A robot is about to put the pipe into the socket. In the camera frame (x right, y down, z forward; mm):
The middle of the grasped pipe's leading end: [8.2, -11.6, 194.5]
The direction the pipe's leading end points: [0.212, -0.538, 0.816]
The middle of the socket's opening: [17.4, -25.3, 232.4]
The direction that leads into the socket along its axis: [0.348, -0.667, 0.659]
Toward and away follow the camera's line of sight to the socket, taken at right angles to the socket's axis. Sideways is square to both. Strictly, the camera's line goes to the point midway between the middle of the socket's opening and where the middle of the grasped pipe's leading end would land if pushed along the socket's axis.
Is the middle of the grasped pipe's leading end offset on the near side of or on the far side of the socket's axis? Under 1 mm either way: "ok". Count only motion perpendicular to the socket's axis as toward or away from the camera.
near side

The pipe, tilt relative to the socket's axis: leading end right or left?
left

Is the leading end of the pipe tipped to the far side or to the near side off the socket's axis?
far side
